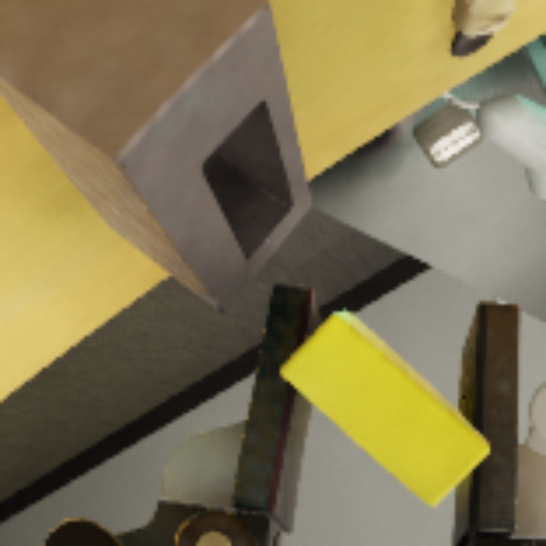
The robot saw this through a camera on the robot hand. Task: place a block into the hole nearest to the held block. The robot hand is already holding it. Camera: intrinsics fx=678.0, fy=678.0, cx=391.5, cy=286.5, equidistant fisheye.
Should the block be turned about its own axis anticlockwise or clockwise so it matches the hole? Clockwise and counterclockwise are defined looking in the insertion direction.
Clockwise
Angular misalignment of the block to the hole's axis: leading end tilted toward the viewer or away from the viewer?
Toward
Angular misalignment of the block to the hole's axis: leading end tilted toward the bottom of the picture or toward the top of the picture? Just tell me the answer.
Up
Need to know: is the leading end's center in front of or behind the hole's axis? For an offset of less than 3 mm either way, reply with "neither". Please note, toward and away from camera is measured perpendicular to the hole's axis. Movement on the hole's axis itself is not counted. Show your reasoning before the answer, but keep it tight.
Leading end at [317, 334], hole at [254, 188]
Gap along the axis ≈ 21.1 mm
Pushed straight in, it lands at [216, 262]
Its miss has a component of 10.1 px away from the viewer
Scale that way ≈ 2.55 px/mm
Offset = 10.1 / 2.55 = 4.0 mm
Answer: Behind
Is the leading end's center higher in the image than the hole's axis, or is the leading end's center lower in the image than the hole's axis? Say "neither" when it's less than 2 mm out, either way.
Lower
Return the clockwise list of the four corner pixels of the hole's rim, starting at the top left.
[265, 95], [294, 205], [247, 262], [199, 166]
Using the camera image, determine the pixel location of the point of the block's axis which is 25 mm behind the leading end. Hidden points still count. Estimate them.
[435, 443]
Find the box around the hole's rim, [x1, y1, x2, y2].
[199, 95, 294, 262]
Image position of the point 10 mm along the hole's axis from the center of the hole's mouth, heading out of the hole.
[303, 220]
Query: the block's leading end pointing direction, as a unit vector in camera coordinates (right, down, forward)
[-0.73, -0.68, 0.05]
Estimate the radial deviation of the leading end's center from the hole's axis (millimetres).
14.0 mm
